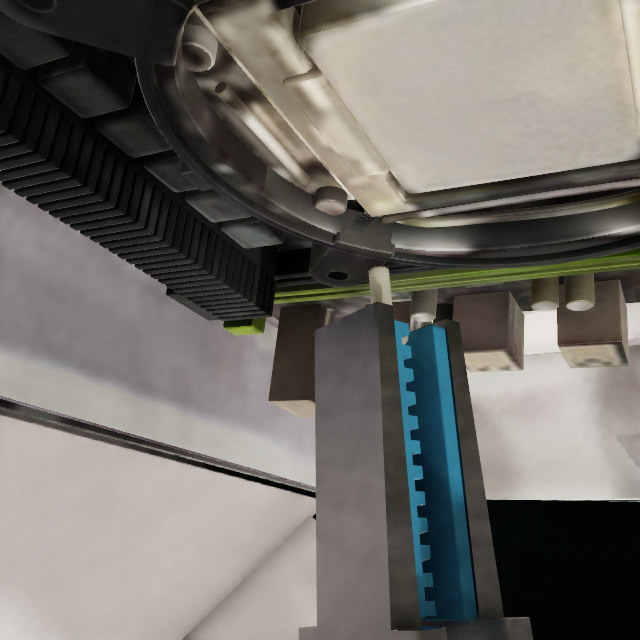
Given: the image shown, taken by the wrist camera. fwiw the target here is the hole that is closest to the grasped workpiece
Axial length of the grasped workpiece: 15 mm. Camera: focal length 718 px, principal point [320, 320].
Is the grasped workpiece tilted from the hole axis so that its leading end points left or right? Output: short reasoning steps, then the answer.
Leading end at [378, 269]
10 mm back along its center line: [383, 318]
If it were straight, that would be at [374, 318]
The difference has a component of 8.4 px right
At about 5.47 px/mm, that's 8.4 / 5.47 = 1.5 mm
Its rear end leans asin(1.5 / 10) = 9° that way, so its leading end points left
Answer: left

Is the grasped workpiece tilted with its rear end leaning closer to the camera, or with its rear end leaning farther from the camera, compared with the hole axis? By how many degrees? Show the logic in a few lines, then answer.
If it were straight, the grasped workpiece would be seen about 66° from end-on
It's seen about 66° from end-on
Its rear end leans 66 - 66 = 0°
Answer: 0 degrees

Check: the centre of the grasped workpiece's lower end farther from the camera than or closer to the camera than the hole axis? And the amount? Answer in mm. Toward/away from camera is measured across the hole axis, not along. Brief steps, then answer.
Leading end at [378, 269], hole at [338, 276]
Gap along the axis ≈ 1.9 mm
Pushed straight in, it lands at [379, 260]
Its miss has a component of 19.7 px closer to the camera
Scale that way ≈ 2.11 px/mm
Offset = 19.7 / 2.11 = 9.3 mm
Answer: 9.3 mm closer

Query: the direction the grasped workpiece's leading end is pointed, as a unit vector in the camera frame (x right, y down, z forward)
[-0.06, -0.94, 0.35]
